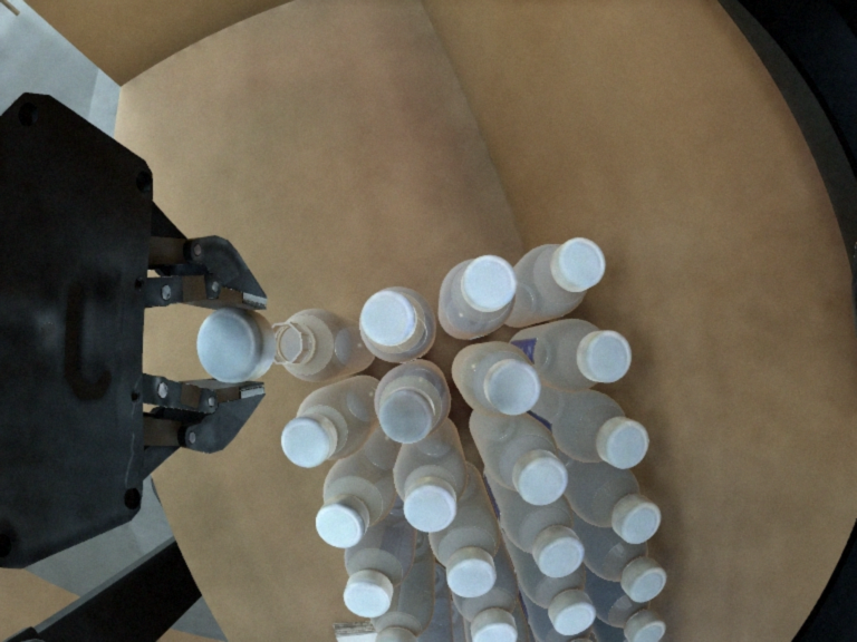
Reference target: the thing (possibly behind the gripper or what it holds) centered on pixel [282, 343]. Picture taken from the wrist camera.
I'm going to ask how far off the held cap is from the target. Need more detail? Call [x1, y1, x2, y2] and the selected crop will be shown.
[190, 290, 360, 460]
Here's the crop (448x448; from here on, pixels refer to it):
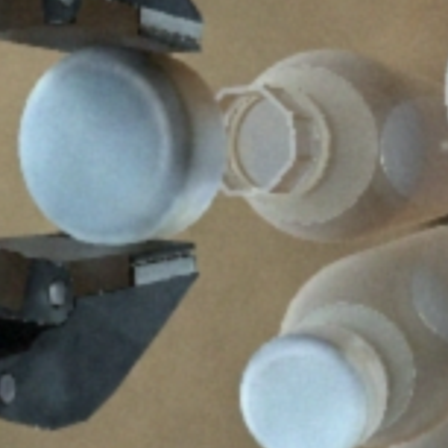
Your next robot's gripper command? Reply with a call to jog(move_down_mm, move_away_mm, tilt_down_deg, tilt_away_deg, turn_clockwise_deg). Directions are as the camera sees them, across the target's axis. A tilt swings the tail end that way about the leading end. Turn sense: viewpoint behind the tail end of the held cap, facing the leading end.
jog(-1.9, 6.3, 0, 3, 0)
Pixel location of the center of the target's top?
[244, 140]
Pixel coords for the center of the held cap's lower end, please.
[143, 145]
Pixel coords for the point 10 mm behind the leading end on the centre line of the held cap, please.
[118, 144]
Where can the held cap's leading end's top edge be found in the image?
[147, 50]
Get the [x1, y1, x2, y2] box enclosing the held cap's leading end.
[64, 51, 229, 239]
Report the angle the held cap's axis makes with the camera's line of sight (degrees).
25°
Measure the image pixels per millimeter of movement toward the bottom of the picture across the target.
4.3
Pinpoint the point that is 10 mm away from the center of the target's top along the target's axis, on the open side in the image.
[227, 139]
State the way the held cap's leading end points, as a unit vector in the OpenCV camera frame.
[-0.04, 0.07, 1.00]
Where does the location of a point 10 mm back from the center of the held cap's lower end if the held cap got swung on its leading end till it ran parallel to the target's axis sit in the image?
[115, 144]
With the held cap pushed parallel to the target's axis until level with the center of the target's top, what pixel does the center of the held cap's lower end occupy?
[269, 149]
